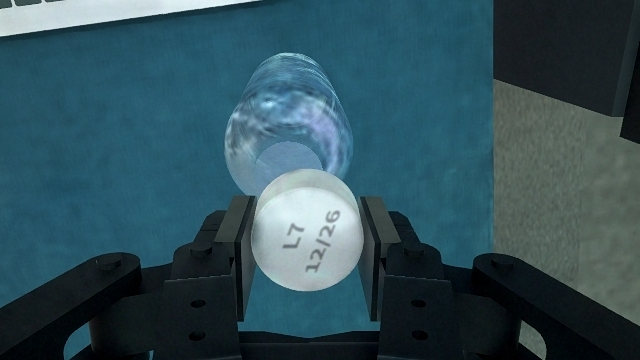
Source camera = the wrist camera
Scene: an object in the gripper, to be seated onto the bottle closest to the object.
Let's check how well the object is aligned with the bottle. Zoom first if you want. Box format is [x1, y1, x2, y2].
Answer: [180, 90, 400, 310]
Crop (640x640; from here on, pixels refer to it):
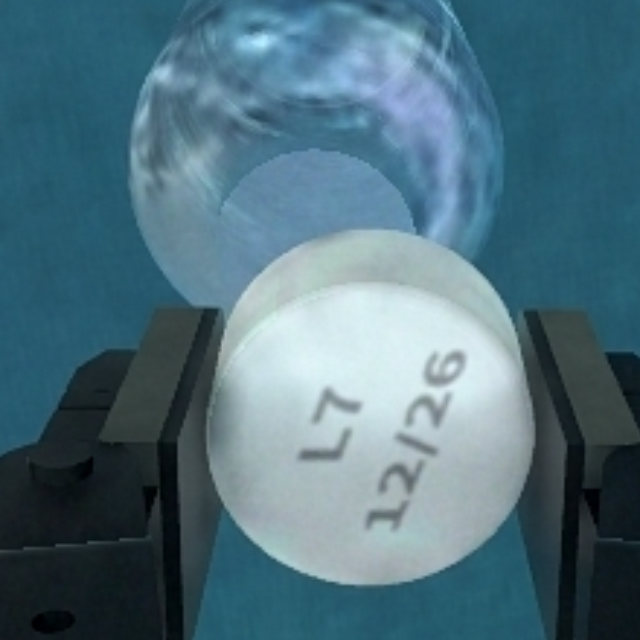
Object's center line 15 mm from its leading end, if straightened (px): (376, 433)
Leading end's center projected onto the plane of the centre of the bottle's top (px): (360, 265)
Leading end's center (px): (370, 372)
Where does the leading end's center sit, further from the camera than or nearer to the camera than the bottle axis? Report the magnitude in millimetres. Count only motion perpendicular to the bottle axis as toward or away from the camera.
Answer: Further, 2.7 mm
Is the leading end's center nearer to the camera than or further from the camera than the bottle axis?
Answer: Further
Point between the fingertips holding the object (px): (370, 415)
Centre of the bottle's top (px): (316, 248)
